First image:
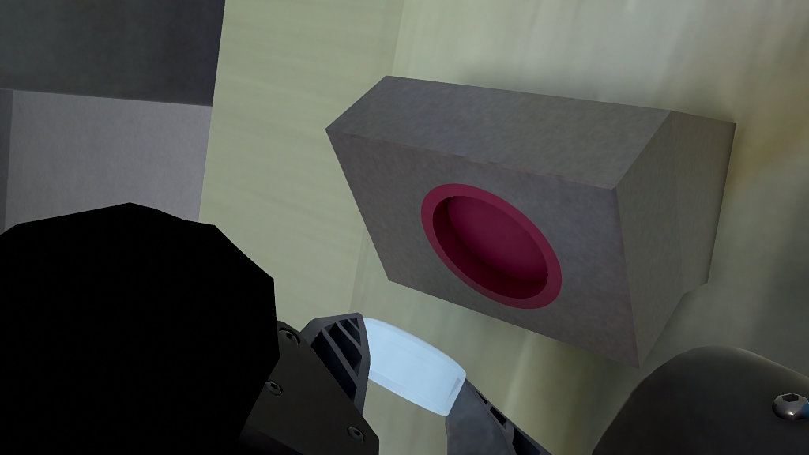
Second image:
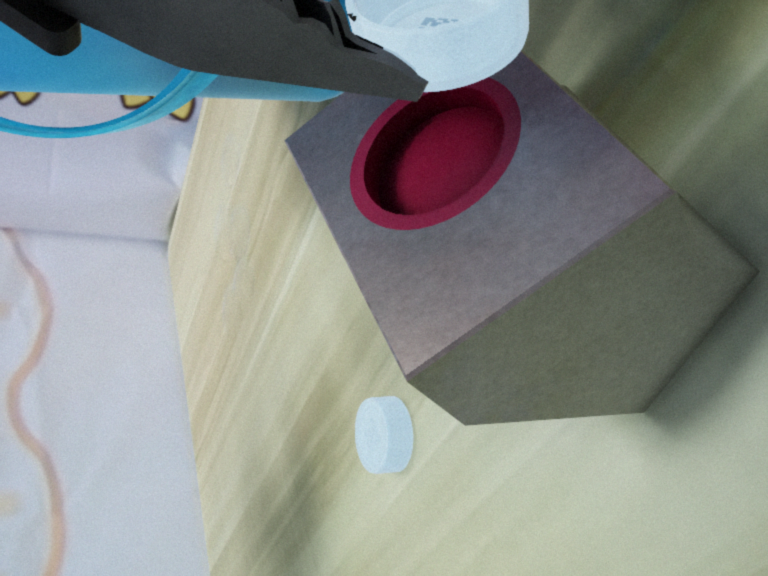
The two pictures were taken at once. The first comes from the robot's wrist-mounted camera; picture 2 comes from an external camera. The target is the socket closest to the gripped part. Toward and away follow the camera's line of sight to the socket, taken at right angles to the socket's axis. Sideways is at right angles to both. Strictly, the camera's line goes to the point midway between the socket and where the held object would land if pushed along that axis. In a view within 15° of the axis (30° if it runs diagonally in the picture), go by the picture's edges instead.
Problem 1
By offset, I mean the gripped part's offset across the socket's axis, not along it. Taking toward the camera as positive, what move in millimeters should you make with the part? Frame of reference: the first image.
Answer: 16.3 mm
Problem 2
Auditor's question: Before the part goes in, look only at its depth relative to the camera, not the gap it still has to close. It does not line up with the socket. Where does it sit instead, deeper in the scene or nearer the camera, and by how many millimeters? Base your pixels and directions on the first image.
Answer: Deeper in the scene, 16.3 mm
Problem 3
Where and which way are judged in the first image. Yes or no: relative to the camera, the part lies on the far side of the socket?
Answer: Yes
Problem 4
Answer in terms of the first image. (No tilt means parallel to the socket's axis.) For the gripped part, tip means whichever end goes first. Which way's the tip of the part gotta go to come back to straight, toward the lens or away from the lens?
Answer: Away
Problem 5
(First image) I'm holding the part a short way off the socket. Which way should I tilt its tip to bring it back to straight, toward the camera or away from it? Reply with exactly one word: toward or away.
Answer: away
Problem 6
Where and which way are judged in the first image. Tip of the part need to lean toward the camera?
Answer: No
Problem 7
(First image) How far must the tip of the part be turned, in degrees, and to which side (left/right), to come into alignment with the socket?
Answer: 12 degrees, right
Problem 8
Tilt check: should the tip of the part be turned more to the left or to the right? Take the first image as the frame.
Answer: right
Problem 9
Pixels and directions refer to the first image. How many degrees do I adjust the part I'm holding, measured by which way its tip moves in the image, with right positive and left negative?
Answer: 12°
